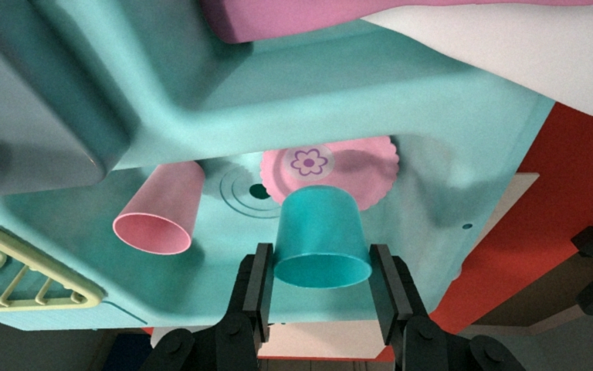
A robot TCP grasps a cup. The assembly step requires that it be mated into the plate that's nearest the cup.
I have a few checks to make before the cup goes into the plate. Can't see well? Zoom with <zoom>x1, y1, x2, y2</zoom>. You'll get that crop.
<zoom>160, 50, 420, 310</zoom>
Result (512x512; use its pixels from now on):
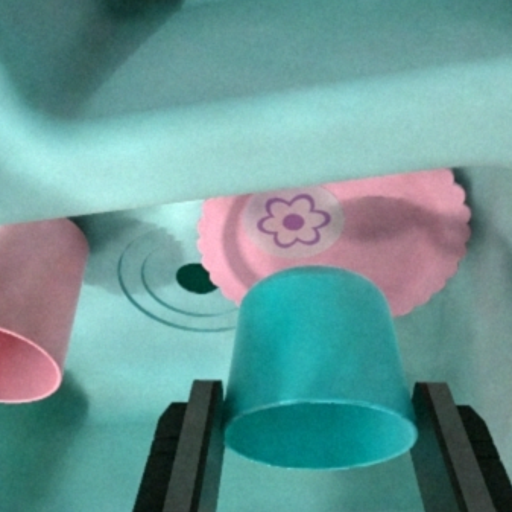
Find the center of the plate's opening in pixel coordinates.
(325, 249)
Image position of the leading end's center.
(312, 301)
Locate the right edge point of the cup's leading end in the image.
(378, 298)
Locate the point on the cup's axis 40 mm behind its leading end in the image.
(317, 433)
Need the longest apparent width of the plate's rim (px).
230 px
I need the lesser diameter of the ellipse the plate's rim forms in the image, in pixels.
166 px
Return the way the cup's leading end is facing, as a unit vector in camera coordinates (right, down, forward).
[0.02, -0.79, 0.61]
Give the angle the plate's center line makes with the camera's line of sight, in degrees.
44°
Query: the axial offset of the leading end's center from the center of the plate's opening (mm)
26 mm
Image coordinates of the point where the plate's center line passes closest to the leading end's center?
(330, 308)
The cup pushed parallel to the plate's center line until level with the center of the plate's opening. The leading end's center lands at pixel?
(309, 241)
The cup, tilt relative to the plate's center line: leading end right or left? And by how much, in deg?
right, 1°
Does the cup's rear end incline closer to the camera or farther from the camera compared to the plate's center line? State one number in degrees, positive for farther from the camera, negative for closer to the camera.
6
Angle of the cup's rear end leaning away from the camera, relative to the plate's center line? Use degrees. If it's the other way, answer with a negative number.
6
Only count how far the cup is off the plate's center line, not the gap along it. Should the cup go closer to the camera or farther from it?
Farther
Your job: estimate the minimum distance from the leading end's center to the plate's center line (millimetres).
7 mm
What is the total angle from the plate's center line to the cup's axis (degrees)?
7°
